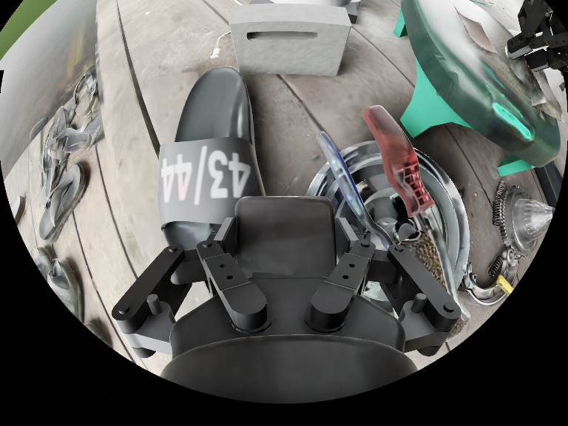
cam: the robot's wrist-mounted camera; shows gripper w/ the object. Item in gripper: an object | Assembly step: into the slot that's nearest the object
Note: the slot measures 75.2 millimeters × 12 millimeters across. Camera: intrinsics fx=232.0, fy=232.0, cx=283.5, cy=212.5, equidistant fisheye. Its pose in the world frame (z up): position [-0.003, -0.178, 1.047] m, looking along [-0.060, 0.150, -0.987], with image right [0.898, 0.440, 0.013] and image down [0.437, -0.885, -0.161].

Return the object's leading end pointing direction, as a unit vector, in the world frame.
[-0.44, 0.89, -0.12]
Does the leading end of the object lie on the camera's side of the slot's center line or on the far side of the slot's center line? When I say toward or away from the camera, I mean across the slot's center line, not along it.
Far side
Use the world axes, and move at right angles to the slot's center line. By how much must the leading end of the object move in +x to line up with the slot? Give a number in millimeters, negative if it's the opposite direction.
0.0
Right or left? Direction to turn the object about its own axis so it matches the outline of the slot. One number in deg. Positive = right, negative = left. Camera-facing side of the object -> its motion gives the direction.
0.2
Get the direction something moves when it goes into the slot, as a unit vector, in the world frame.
[-0.45, 0.89, 0.00]
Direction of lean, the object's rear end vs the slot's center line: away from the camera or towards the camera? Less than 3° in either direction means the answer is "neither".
Towards
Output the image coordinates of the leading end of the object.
(284, 196)
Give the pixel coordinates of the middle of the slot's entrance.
(283, 35)
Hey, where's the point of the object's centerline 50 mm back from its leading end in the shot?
(284, 266)
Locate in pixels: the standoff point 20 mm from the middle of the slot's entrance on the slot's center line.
(283, 46)
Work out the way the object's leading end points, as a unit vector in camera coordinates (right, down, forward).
[-0.01, -0.96, 0.28]
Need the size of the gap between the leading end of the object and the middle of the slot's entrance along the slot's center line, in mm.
171.6 mm
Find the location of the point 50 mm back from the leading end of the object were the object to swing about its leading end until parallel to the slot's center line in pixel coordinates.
(284, 266)
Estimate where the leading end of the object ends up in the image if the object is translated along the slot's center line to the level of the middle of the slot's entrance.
(283, 40)
